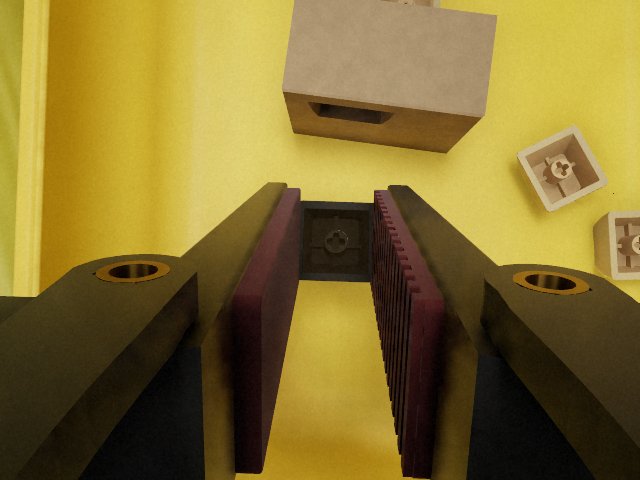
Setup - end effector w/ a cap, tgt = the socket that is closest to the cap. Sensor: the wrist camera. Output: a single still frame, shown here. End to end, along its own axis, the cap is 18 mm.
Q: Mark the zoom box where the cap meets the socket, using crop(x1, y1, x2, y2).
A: crop(200, 40, 480, 320)
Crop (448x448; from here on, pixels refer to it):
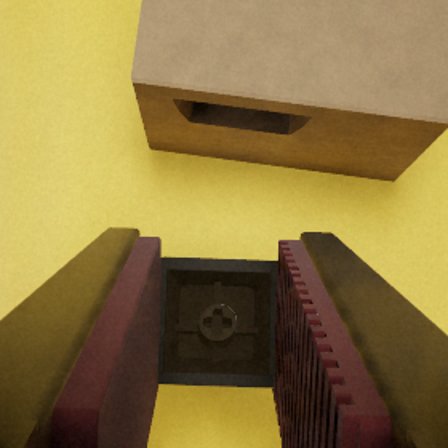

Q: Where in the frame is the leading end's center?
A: (218, 266)

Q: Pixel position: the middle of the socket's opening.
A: (240, 118)

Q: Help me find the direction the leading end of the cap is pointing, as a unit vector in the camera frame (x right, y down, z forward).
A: [0.03, -0.97, 0.24]

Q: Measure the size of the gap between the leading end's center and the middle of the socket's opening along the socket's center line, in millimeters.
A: 21.9 mm

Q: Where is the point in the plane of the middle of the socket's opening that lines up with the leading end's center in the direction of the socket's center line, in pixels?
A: (239, 118)

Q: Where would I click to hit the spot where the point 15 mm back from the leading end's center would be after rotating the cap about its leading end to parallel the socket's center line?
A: (204, 369)

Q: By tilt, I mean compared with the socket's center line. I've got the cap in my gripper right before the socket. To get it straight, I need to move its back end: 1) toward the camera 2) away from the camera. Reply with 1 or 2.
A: 2

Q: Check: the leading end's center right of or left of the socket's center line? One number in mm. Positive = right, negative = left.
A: -0.2

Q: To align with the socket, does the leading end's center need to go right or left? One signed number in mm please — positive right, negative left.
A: +0.2
